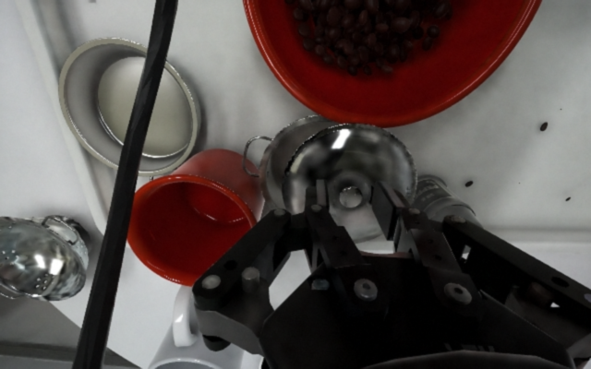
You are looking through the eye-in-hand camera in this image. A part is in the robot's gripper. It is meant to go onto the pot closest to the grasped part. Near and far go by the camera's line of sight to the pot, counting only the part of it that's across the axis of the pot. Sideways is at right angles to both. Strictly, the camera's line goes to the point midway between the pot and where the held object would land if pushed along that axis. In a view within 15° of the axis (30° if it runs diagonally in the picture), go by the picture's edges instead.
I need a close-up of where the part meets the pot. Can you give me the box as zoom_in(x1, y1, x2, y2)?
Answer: zoom_in(130, 0, 460, 330)
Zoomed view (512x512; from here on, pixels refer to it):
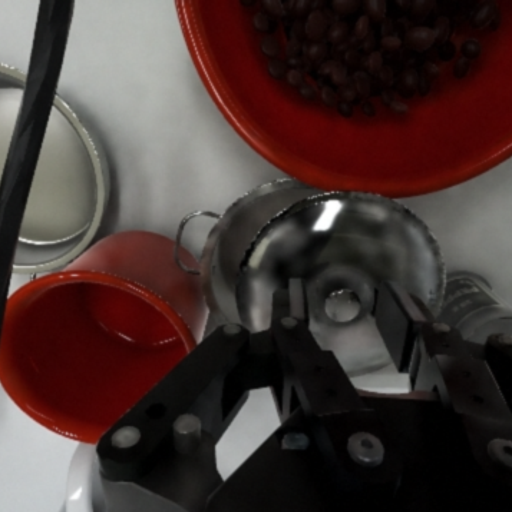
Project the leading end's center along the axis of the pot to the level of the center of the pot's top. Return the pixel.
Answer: (330, 276)
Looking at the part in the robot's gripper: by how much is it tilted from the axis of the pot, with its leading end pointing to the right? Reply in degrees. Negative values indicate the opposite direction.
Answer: 1.5
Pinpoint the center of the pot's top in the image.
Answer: (298, 277)
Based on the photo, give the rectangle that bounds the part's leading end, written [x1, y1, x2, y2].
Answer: [235, 190, 444, 378]
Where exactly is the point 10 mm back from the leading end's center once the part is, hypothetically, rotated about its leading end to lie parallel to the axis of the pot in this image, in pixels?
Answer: (342, 304)
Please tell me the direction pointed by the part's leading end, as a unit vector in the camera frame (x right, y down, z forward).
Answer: [0.03, -0.41, 0.91]
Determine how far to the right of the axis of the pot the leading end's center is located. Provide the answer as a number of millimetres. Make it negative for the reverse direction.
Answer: 16
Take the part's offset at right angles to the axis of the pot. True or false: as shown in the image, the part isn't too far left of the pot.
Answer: True
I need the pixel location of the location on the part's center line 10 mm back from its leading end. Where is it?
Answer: (342, 304)
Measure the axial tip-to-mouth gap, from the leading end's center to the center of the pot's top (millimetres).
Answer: 22 mm
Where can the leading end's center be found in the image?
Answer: (338, 294)
